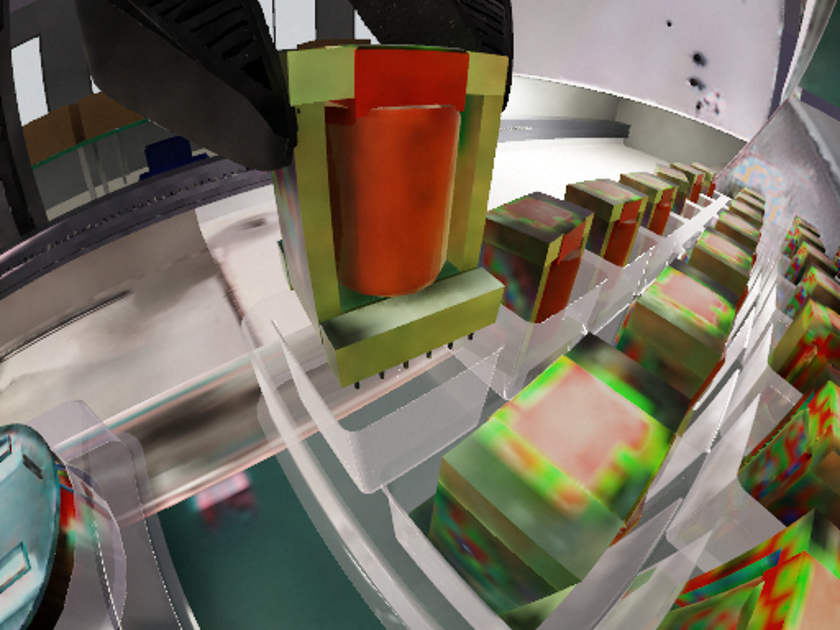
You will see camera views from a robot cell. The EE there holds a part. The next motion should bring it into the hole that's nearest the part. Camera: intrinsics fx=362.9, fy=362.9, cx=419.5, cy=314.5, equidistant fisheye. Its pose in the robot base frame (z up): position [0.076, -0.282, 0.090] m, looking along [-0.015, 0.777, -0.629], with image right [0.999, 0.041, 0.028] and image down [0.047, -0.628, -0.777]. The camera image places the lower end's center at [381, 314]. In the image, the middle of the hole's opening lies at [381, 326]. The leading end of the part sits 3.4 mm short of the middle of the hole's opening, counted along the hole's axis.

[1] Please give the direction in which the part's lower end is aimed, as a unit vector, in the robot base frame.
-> [-0.03, 0.05, -1.00]
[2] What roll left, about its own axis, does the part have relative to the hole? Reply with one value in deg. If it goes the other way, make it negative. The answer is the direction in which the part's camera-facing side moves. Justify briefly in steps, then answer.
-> Across its lower end, its midline runs from [324, 335] to [431, 296]
Matched to the hole, that would run from [326, 338] to [428, 293]
So it's rolled about 5° left
Answer: 5
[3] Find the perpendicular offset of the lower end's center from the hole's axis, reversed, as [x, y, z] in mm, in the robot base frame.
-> [0.0, 0.0, 0.0]
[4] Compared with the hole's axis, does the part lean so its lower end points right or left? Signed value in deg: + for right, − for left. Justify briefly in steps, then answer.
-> Lower end at [381, 314]
50 mm back along its center line: [380, 59]
If it were straight, that would be at [374, 59]
The difference has a component of 6.1 px right
At about 6.7 px/mm, that's 6.1 / 6.7 = 0.9 mm
Its upper end leans asin(0.9 / 50) = 1° that way, so its lower end points left
Answer: -1
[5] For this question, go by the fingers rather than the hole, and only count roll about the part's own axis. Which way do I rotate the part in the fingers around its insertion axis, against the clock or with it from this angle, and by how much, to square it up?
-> Against the clock, 6°
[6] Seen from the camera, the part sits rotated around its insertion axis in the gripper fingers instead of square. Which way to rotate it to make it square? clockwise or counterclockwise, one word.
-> counterclockwise
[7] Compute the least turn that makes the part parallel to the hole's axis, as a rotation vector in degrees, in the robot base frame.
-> [-3, -2, 0]
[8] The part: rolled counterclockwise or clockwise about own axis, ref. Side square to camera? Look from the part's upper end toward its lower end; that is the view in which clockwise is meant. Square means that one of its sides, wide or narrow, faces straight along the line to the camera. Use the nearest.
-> counterclockwise
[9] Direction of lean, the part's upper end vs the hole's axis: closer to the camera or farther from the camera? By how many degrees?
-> closer, 3°
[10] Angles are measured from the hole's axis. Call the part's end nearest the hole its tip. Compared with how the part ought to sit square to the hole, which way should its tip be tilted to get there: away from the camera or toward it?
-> Toward it
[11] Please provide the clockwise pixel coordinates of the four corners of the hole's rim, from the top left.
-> [266, 313], [403, 261], [511, 341], [345, 437]
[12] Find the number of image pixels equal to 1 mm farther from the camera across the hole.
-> 3.0
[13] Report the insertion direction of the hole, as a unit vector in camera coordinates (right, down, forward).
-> [-0.03, 0.78, 0.63]
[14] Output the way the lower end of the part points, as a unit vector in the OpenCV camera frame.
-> [-0.05, 0.74, 0.67]
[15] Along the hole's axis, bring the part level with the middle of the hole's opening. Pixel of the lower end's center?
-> [381, 326]
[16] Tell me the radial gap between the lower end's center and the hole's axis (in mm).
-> 0.0 mm
